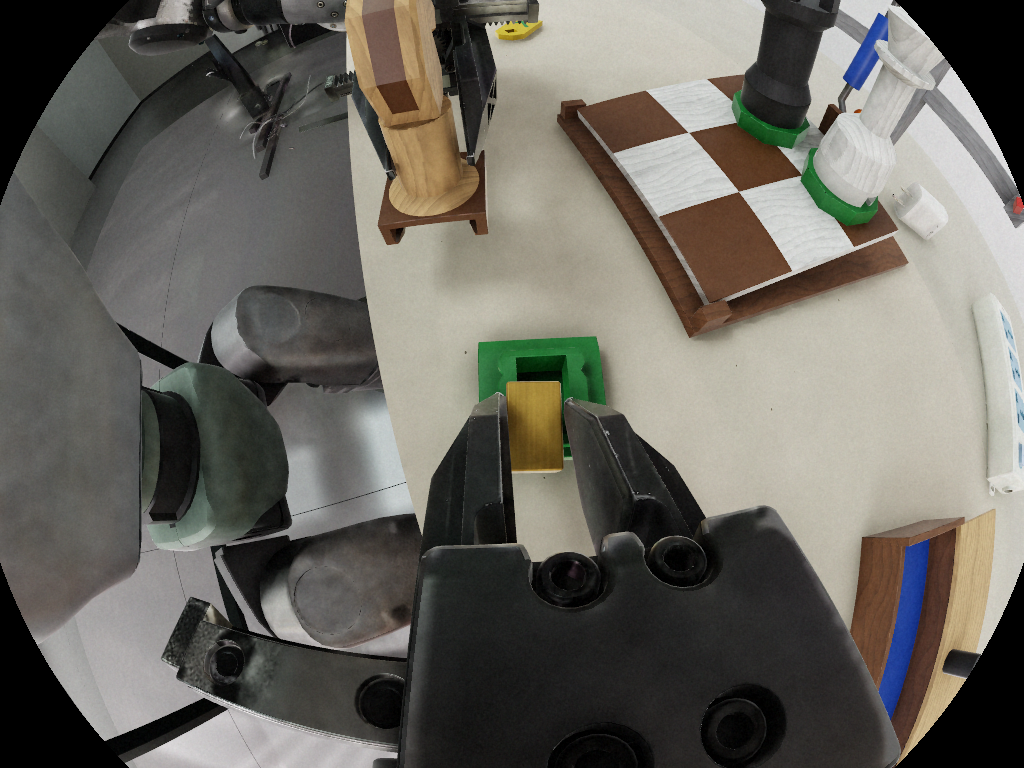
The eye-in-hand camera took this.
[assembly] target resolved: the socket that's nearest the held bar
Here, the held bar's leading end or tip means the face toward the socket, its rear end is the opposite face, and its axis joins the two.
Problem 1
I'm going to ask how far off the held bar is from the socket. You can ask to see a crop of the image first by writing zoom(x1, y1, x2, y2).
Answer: zoom(400, 260, 700, 560)
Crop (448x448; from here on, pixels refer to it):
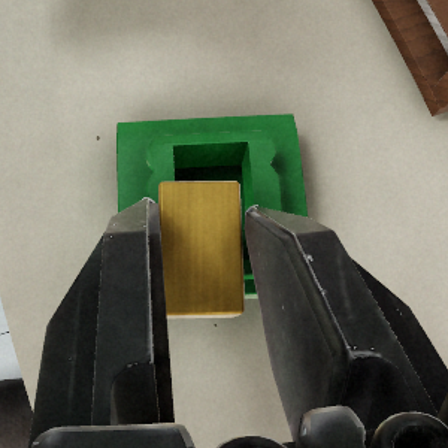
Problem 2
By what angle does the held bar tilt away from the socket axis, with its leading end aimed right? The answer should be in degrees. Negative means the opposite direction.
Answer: -1.6
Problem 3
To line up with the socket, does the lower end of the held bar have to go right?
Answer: yes
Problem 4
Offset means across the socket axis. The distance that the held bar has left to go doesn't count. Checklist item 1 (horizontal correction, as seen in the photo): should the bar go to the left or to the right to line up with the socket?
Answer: Right
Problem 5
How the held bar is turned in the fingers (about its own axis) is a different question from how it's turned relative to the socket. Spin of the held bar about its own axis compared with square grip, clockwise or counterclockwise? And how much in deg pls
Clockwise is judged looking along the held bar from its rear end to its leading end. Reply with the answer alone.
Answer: clockwise, 2.6 degrees
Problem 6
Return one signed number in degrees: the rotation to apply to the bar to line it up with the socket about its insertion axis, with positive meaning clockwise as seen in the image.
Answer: -2.0
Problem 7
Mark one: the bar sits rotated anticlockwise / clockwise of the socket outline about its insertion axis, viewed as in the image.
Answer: clockwise
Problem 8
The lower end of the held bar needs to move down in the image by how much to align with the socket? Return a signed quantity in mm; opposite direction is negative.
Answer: -13
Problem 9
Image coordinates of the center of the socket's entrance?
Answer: x=215, y=201
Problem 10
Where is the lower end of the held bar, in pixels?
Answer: x=197, y=257
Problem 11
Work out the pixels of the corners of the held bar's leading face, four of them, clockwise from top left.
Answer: x=159, y=198, x=232, y=197, x=236, y=317, x=160, y=318
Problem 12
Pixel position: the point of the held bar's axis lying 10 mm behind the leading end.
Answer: x=199, y=249
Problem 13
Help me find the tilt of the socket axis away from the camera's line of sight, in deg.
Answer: 15.5 degrees
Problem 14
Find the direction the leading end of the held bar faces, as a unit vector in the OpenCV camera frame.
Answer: [0.00, 0.27, 0.96]
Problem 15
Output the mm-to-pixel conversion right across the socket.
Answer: 4.5
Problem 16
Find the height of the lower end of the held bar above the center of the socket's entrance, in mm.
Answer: 2 mm
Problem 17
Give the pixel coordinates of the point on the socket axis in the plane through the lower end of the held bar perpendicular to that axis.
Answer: x=215, y=198
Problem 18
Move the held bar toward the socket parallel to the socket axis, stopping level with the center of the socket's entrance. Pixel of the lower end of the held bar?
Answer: x=197, y=258
